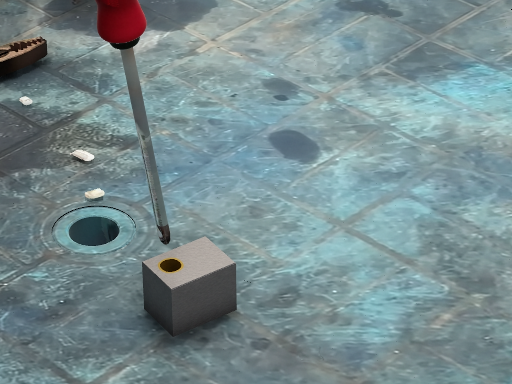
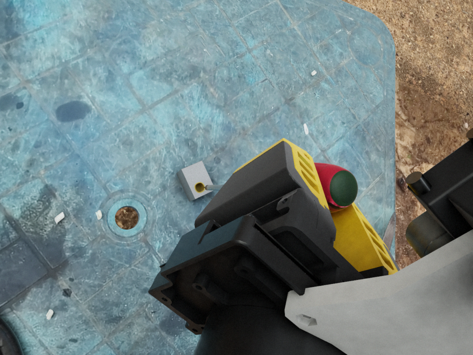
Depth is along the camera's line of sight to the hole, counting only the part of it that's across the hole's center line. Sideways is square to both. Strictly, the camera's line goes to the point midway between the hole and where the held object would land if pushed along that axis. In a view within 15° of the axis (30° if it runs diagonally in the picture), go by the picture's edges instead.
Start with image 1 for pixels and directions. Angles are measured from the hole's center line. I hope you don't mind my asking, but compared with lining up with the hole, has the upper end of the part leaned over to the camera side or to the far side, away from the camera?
Camera side
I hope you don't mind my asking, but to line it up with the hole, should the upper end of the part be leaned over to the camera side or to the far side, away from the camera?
Far side
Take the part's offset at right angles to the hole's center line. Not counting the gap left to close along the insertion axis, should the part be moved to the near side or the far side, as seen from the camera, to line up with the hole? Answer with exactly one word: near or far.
far
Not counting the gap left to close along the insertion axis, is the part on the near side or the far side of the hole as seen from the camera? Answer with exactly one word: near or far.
near
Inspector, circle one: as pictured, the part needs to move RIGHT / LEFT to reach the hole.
Right
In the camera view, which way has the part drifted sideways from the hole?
To the left
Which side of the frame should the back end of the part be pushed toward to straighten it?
Right
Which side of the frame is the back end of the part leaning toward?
Left
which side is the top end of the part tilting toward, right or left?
left
